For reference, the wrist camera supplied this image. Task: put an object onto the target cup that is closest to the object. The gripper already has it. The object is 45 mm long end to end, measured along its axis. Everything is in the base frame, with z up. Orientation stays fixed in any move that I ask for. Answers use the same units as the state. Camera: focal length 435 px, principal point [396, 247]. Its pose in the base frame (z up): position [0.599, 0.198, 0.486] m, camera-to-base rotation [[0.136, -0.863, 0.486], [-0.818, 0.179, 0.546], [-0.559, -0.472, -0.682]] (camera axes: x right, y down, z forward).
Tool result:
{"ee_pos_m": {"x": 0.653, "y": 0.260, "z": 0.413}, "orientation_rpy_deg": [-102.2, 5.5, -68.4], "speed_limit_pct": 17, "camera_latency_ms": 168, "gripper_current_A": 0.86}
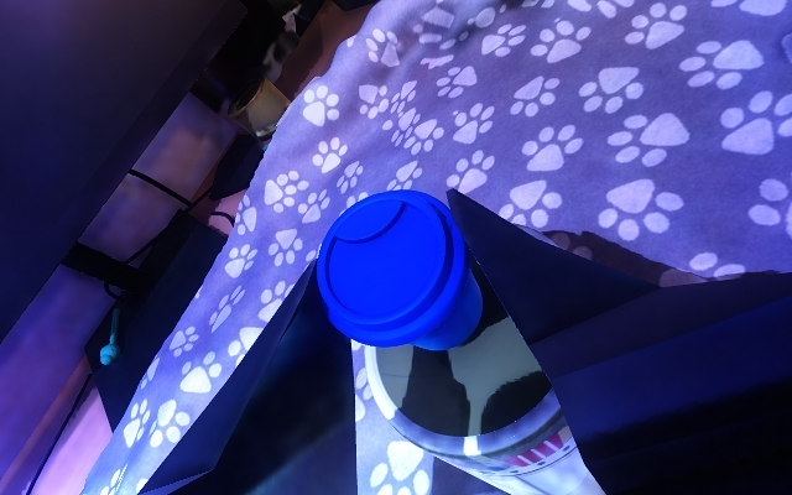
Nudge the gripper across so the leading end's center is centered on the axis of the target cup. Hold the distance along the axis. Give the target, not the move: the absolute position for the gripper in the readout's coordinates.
{"x": 0.650, "y": 0.256, "z": 0.413}
